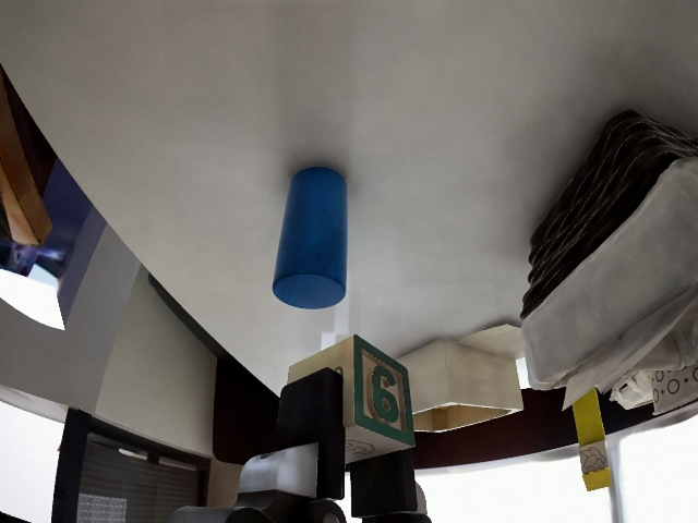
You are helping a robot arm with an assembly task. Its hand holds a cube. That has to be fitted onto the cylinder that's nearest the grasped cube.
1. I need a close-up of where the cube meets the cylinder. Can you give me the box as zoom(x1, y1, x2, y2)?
zoom(240, 210, 500, 470)
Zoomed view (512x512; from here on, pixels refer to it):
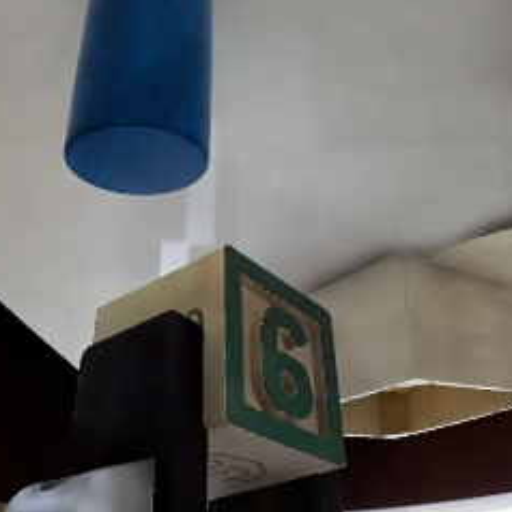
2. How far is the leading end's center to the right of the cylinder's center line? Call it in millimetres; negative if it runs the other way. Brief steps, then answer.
Leading end at [214, 310], cylinder at [136, 164]
Gap along the axis ≈ 29.5 mm
Pushed straight on, it lands at [215, 169]
Its miss has a component of 79.7 px to the right
Scale that way ≈ 5.04 px/mm
Offset = 79.7 / 5.04 = 15.8 mm
Answer: 15.8
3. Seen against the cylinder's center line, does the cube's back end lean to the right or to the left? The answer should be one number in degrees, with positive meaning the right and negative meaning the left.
-1
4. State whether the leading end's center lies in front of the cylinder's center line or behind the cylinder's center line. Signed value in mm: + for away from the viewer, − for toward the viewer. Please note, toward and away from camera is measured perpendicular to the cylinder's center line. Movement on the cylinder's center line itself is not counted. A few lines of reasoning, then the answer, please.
Leading end at [214, 310], cylinder at [136, 164]
Gap along the axis ≈ 29.5 mm
Pushed straight on, it lands at [215, 169]
Its miss has a component of 1.8 px away from the viewer
Scale that way ≈ 2.58 px/mm
Offset = 1.8 / 2.58 = 0.7 mm
Answer: 0.7
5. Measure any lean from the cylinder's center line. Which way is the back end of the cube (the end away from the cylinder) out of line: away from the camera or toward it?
Toward it
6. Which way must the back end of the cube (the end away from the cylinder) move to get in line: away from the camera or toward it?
Away from the camera
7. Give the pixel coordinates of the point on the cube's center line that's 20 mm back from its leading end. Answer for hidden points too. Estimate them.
[214, 412]
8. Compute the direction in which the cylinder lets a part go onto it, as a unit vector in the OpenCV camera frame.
[0.00, -0.81, 0.59]
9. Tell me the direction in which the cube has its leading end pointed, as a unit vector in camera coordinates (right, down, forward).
[0.00, -0.67, 0.74]
